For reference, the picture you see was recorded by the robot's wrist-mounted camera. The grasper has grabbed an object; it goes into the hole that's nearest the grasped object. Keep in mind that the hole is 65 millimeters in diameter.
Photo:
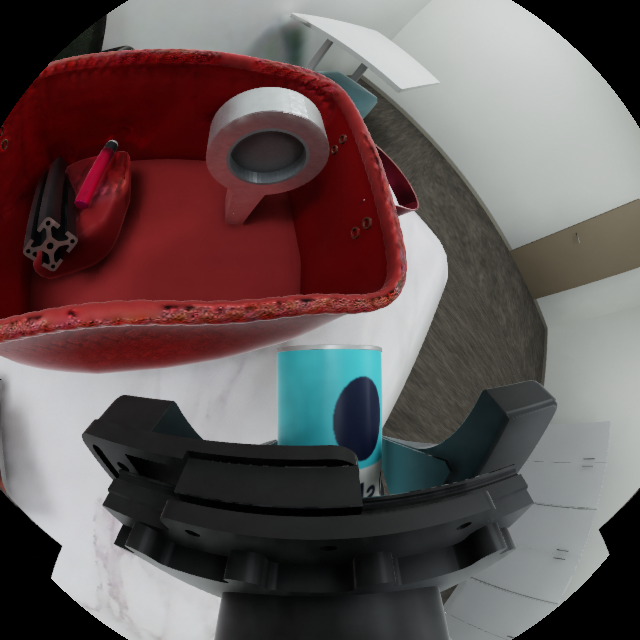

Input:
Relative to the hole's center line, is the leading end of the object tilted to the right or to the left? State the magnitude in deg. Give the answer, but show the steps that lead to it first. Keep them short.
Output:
Leading end at (329, 349)
50 mm back along its center line: (329, 432)
If it were straight, that would be at (341, 430)
The difference has a component of 11.7 px to the left
At about 1.66 px/mm, that's 11.7 / 1.66 = 7.0 mm
Its back end leans asin(7.0 / 50) = 8° that way, so its leading end points to the right
=> right, 8°

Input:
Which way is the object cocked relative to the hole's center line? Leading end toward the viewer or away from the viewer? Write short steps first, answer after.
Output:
Leading end at (329, 349)
50 mm back along its center line: (329, 432)
If it were straight, that would be at (341, 430)
The difference has a component of 1.2 px toward the viewer
At about 0.47 px/mm, that's 1.2 / 0.47 = 2.6 mm
Its back end leans asin(2.6 / 50) = 3° that way, so its leading end points away from the viewer
=> away

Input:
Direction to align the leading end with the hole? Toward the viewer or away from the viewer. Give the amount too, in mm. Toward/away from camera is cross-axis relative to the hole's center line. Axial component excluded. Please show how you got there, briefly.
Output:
Leading end at (329, 349), hole at (268, 159)
Gap along the axis ≈ 161.4 mm
Pushed straight in, it lands at (297, 148)
Its miss has a component of 7.7 px toward the viewer
Scale that way ≈ 0.81 px/mm
Offset = 7.7 / 0.81 = 9.5 mm
=> away, 9.5 mm

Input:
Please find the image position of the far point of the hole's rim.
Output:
(272, 182)

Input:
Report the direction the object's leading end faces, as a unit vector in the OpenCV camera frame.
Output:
[-0.01, -0.98, 0.20]

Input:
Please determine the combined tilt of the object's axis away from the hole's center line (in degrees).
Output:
9°
